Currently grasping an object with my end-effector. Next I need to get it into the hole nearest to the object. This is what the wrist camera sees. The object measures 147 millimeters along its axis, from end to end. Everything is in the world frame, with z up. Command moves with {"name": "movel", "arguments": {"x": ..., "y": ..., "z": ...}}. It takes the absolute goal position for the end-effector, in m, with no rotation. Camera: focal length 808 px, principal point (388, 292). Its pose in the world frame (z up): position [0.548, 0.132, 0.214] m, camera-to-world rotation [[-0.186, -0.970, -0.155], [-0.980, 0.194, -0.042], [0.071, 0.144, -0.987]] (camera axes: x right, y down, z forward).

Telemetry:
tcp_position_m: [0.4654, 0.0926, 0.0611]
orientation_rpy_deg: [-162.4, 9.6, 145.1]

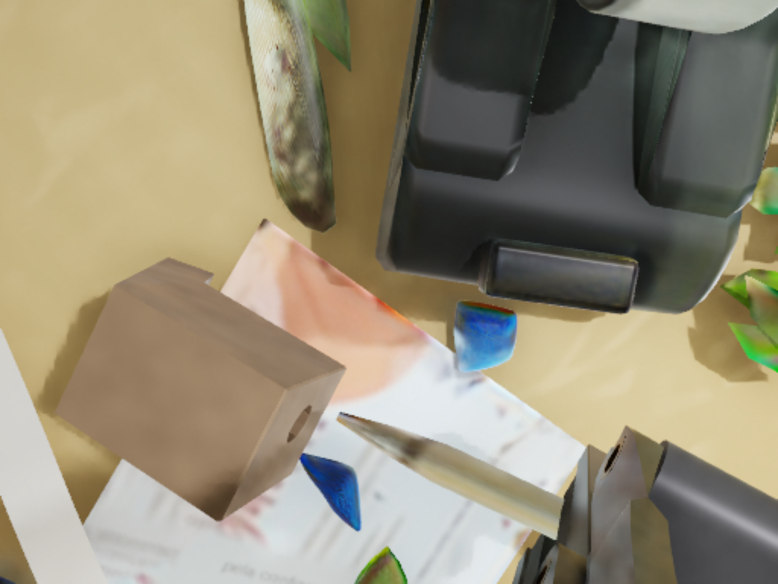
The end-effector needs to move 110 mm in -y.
{"name": "movel", "arguments": {"x": 0.4654, "y": -0.0174, "z": 0.0611}}
